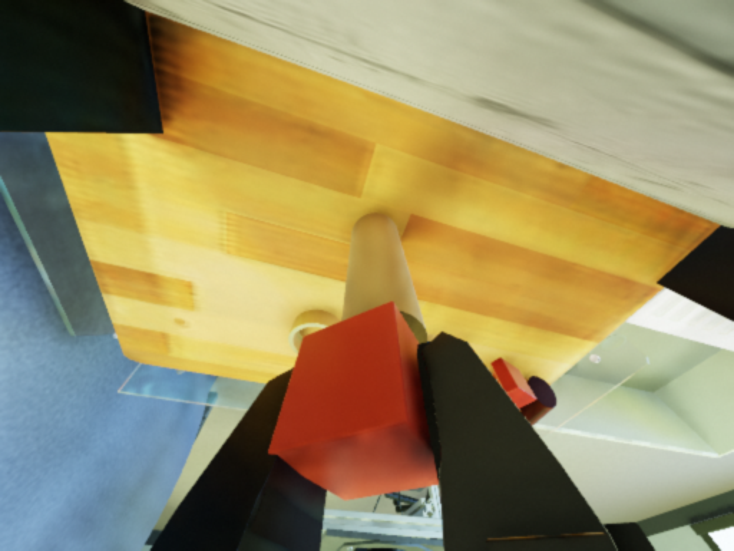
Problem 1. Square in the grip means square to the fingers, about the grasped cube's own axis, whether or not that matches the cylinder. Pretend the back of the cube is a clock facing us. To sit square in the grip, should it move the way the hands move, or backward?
It should move the way the hands move, 10°.

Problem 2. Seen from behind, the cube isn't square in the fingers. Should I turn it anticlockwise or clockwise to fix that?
clockwise

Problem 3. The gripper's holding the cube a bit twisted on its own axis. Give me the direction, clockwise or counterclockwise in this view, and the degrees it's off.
Counterclockwise, 10°

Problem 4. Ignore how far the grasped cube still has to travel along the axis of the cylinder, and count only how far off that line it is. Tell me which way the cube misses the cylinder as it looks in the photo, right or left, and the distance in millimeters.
Left, 4 millimeters

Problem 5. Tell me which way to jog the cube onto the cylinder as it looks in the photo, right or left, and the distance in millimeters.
Right, 4 millimeters

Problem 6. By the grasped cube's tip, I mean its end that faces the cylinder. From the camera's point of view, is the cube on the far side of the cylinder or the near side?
The near side

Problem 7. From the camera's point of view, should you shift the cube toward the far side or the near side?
The far side

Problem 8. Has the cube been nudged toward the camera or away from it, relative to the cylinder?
Toward it
